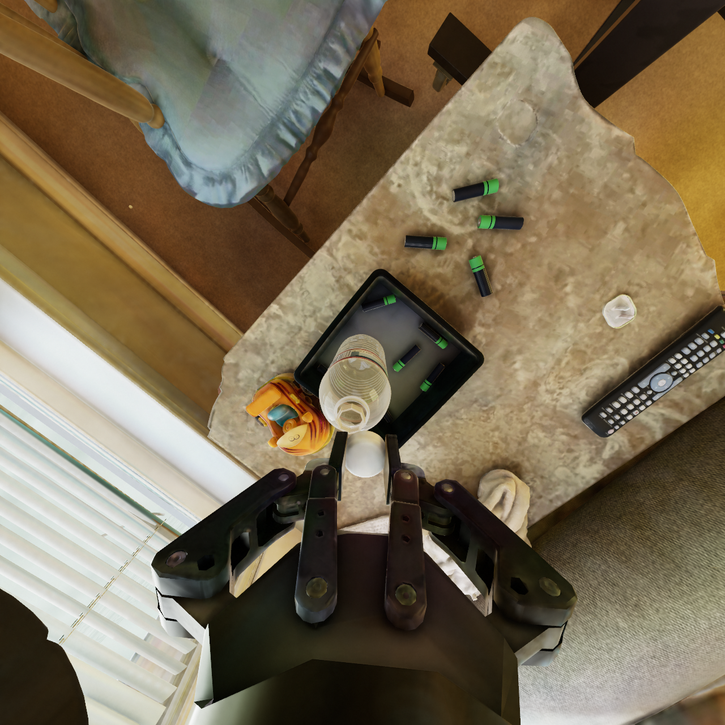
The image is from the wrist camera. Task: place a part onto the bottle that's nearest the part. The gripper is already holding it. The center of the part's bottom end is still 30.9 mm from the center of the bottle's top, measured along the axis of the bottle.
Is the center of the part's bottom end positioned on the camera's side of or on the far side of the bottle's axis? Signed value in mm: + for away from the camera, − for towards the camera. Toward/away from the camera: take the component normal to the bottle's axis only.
2

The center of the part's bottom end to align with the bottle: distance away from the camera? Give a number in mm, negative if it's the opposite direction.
-2

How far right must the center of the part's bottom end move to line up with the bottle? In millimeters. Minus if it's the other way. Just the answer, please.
-12

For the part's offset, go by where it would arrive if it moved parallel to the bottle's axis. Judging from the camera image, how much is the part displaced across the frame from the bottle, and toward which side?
12 mm toward the right
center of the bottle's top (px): (350, 421)
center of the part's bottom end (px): (365, 449)
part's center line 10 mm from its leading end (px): (364, 458)
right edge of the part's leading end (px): (386, 452)
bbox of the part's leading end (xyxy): [344, 430, 386, 468]
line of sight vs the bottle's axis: 28 deg
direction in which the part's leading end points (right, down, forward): [0.03, -0.25, 0.97]
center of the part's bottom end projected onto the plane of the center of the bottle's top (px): (366, 425)
